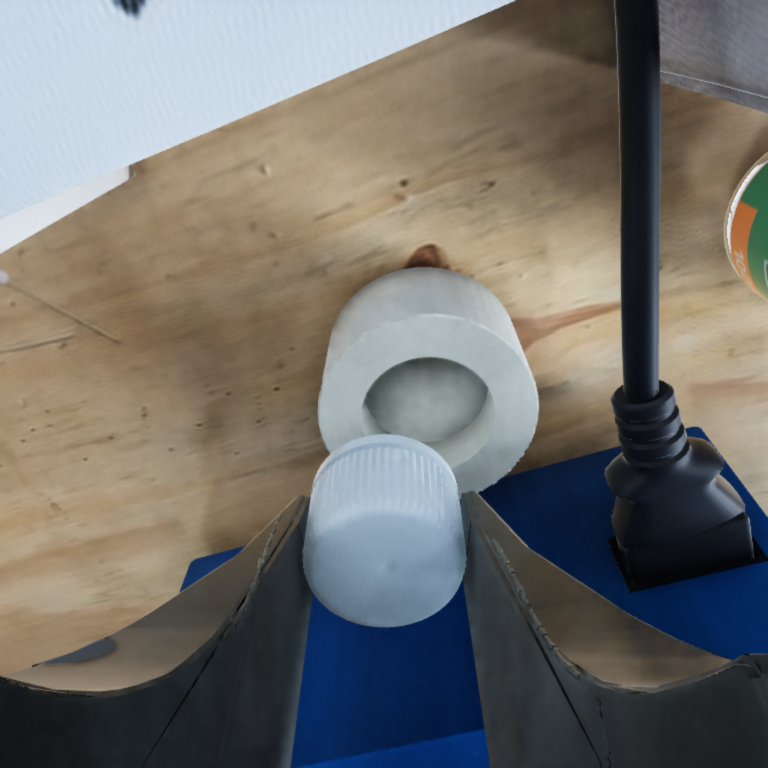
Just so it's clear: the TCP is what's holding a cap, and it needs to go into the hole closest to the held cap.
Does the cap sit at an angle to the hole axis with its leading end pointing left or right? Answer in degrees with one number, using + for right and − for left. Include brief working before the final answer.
Leading end at [384, 496]
20 mm back along its center line: [384, 558]
If it were straight, that would be at [383, 560]
The difference has a component of 0.4 px right
At about 5.19 px/mm, that's 0.4 / 5.19 = 0.1 mm
Its tail end leans asin(0.1 / 20) = 0° that way
So: 0
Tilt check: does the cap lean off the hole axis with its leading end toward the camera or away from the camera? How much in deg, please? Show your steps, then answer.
If it were straight, the cap would be seen about 37° from end-on
It's seen about 36° from end-on
Its tail end leans 37 - 36 = 1° toward the camera, so its leading end points away from the camera
So: Away, 1 degree
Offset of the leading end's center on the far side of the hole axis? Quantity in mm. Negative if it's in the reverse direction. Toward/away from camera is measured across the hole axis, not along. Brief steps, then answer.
Leading end at [384, 496], hole at [427, 417]
Gap along the axis ≈ 28.7 mm
Pushed straight in, it lands at [385, 427]
Its miss has a component of 8.5 px away from the camera
Scale that way ≈ 3.37 px/mm
Offset = 8.5 / 3.37 = 2.5 mm
So: 2.5
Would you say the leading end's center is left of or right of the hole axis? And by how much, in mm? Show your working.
Leading end at [384, 496], hole at [427, 417]
Gap along the axis ≈ 28.7 mm
Pushed straight in, it lands at [385, 427]
Its miss has a component of 42.5 px left
Scale that way ≈ 3.94 px/mm
Offset = 42.5 / 3.94 = 10.8 mm
So: Left, 10.8 mm
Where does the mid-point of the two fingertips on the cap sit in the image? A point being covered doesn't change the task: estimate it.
[384, 487]
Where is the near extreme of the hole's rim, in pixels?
[426, 357]
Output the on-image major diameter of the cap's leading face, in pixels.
146 px
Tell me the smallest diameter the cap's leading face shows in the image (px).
119 px
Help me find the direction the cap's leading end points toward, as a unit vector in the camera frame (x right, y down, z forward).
[0.01, -0.45, 0.89]
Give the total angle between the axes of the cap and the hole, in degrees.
1 degree
